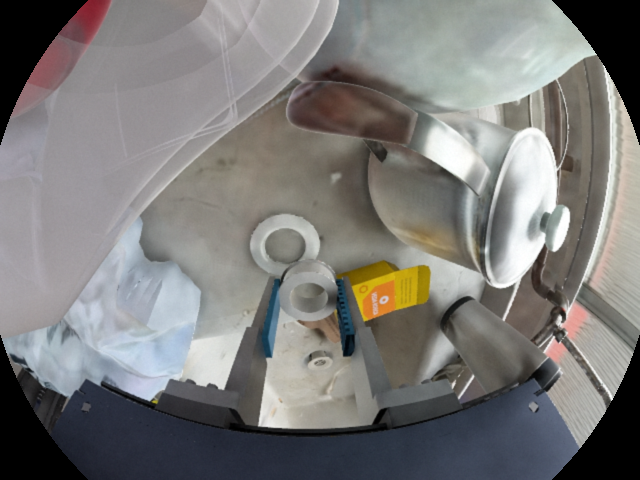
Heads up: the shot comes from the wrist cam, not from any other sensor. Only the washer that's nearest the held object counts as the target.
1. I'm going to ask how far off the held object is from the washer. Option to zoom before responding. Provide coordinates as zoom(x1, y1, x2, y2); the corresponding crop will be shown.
zoom(220, 160, 400, 340)
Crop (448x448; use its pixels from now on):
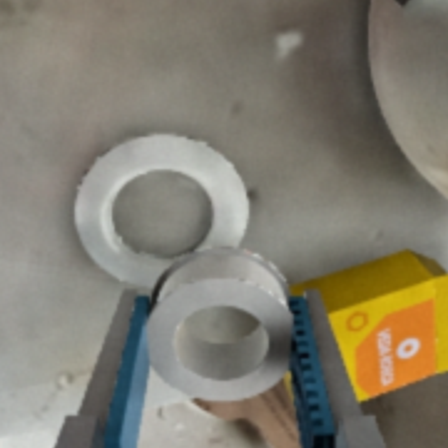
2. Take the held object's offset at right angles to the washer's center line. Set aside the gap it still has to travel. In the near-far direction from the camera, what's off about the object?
It's too far from the camera.
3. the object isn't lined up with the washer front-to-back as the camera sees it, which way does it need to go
forward, toward the camera
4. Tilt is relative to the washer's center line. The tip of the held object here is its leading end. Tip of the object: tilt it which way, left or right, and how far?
9° to the left
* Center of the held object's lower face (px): (221, 309)
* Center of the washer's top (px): (162, 215)
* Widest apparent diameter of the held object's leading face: 141 px
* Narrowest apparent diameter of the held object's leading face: 117 px
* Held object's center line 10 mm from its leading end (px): (221, 331)
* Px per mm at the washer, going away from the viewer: 3.1
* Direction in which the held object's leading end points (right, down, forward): [-0.03, -0.38, 0.92]
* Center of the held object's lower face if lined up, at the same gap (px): (171, 273)
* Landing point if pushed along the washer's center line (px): (204, 248)
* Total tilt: 10°
